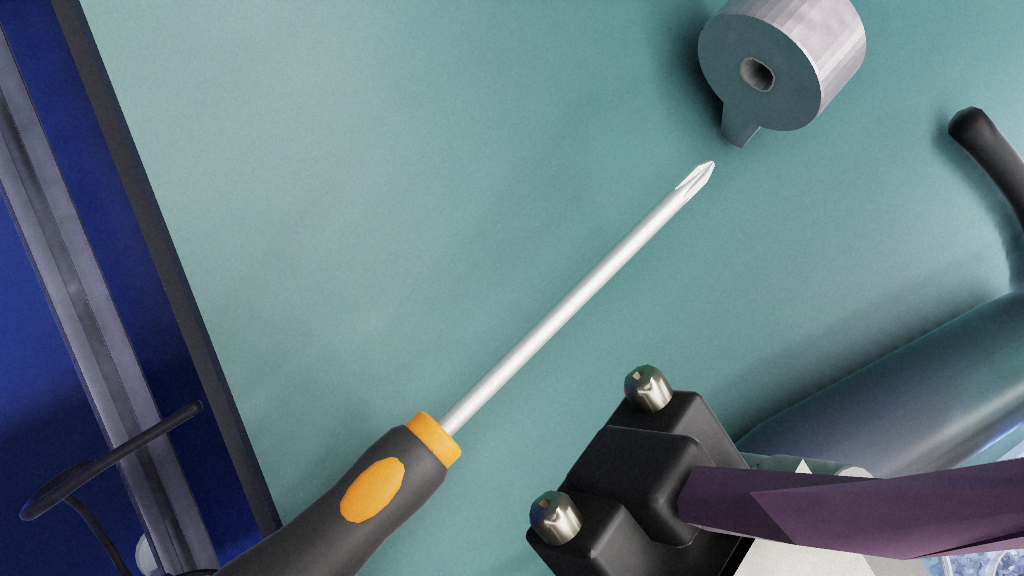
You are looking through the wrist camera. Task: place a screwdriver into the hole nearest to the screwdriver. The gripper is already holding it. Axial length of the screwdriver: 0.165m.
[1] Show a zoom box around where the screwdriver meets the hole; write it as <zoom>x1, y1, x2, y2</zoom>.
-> <zoom>620, 0, 960, 340</zoom>
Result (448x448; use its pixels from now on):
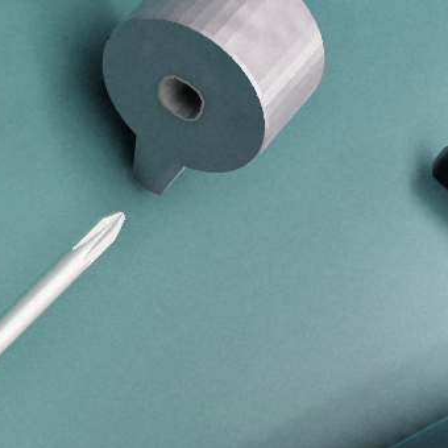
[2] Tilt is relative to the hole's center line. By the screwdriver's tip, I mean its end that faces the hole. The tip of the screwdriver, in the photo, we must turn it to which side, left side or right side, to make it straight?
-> left
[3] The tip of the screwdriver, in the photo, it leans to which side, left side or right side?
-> right
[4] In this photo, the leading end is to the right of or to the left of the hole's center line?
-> Right
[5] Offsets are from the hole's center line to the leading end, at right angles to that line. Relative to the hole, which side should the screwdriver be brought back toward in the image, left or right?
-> Left
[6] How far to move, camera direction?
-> 8 mm away from the camera.
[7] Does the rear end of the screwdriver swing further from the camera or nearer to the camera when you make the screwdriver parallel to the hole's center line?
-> Nearer
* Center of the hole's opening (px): (180, 98)
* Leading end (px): (121, 214)
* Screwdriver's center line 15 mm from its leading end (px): (59, 276)
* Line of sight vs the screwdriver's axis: 63 degrees
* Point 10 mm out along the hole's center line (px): (147, 134)
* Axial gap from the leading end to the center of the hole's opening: 30 mm
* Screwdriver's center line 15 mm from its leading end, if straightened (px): (66, 276)
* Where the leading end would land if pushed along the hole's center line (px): (226, 97)
